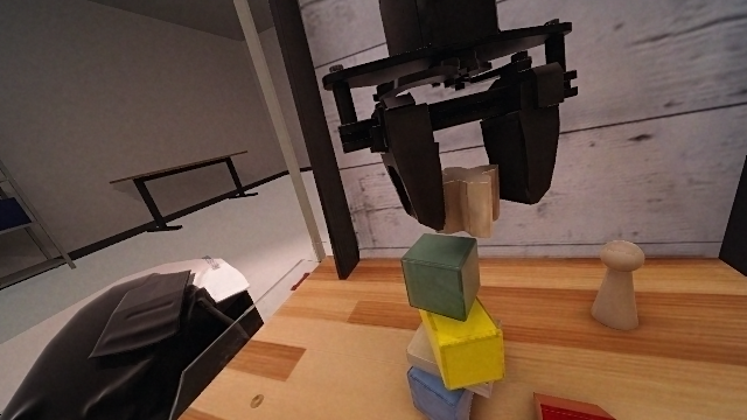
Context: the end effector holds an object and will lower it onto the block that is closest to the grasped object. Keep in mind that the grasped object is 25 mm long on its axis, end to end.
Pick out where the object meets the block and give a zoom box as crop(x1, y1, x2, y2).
crop(340, 110, 580, 350)
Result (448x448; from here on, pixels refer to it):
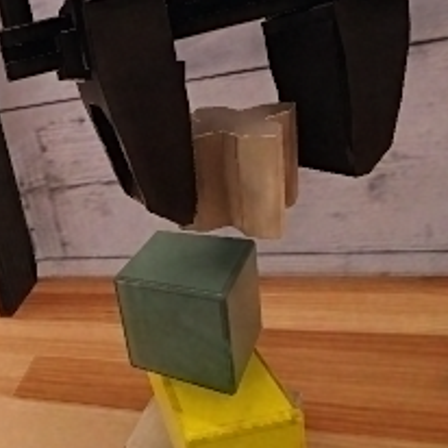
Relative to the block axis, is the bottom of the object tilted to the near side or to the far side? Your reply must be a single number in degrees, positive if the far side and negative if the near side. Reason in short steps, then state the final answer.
If it were straight, the object would be seen about 65° from end-on
It's seen about 63° from end-on
Its top leans 65 - 63 = 2° to the near side, so its bottom points to the far side
So: 2
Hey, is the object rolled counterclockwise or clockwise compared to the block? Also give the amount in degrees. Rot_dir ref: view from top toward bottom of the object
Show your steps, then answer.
Across its bottom, its midline runs from (192, 208) to (291, 215)
Matched to the block, that would run from (192, 208) to (291, 215)
So it's rolled about 0°
So: 0°
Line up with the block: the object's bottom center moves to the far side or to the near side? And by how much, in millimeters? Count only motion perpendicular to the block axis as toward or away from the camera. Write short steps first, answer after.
Bottom at (238, 212), block at (184, 256)
Gap along the axis ≈ 9.5 mm
Pushed straight on, it lands at (242, 244)
Its miss has a component of 8.5 px to the far side
Scale that way ≈ 1.87 px/mm
Offset = 8.5 / 1.87 = 4.5 mm
So: 4.5 mm to the near side
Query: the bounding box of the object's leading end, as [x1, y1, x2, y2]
[176, 189, 299, 241]
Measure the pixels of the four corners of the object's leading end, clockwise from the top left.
(206, 189), (299, 193), (281, 241), (176, 230)
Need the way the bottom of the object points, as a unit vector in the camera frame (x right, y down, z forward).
[0.22, 0.91, 0.36]
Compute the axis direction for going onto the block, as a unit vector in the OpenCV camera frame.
[0.21, 0.92, 0.32]
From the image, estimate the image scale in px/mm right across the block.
3.9
